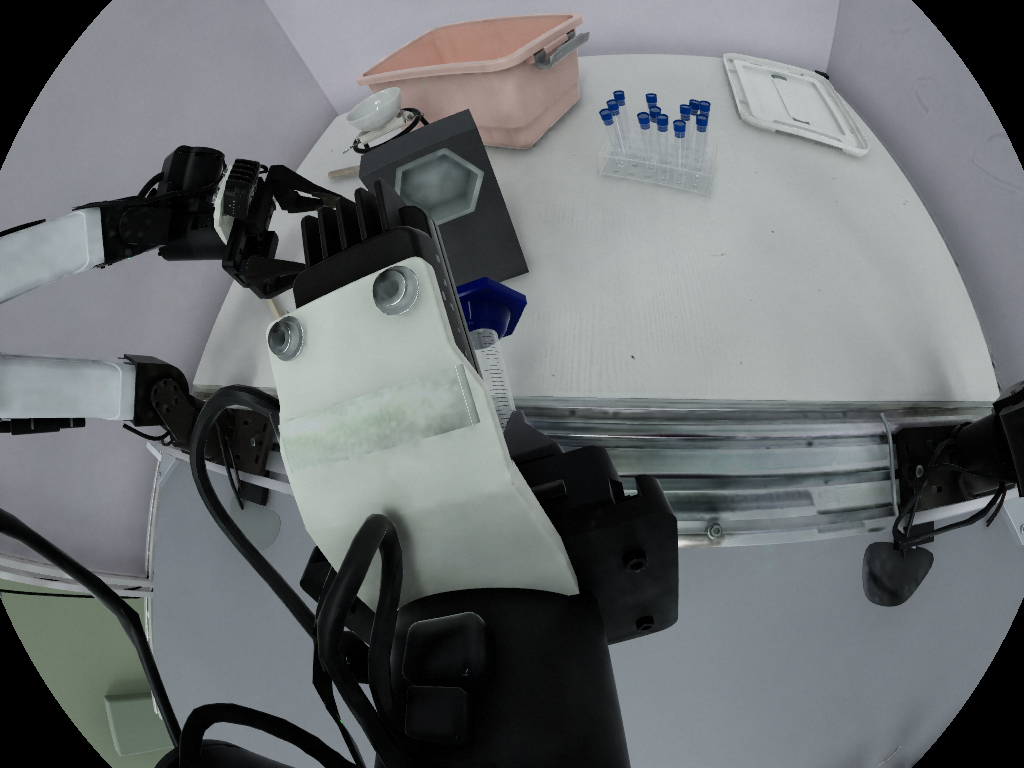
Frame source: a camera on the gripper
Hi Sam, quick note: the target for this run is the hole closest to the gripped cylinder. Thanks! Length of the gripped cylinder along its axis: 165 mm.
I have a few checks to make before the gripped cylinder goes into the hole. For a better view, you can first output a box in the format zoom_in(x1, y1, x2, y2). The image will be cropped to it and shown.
zoom_in(220, 0, 650, 430)
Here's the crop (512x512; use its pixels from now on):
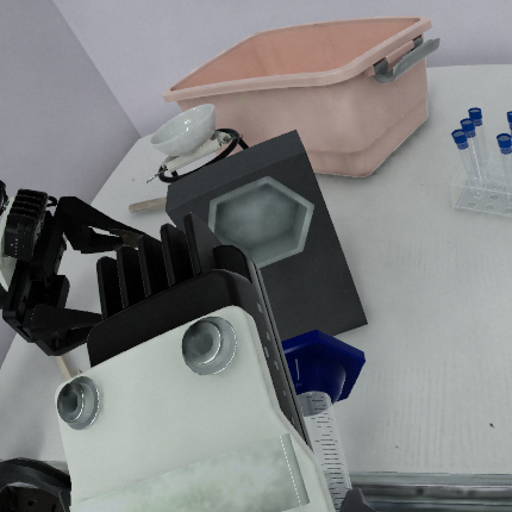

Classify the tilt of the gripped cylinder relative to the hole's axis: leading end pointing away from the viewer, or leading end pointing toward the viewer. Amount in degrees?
toward, 1°

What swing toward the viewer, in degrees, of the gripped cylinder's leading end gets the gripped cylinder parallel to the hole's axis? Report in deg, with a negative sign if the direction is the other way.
-1

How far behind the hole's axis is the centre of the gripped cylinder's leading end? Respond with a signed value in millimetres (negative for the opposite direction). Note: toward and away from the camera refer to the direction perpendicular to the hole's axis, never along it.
3

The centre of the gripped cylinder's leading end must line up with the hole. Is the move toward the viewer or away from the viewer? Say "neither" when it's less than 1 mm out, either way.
toward
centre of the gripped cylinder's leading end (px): (302, 372)
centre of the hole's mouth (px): (259, 226)
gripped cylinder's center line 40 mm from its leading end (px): (318, 449)
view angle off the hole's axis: 34°
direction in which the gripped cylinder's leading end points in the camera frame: [-0.22, -0.89, 0.40]
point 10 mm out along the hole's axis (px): (260, 235)
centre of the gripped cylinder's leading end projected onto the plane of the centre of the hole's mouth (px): (269, 227)
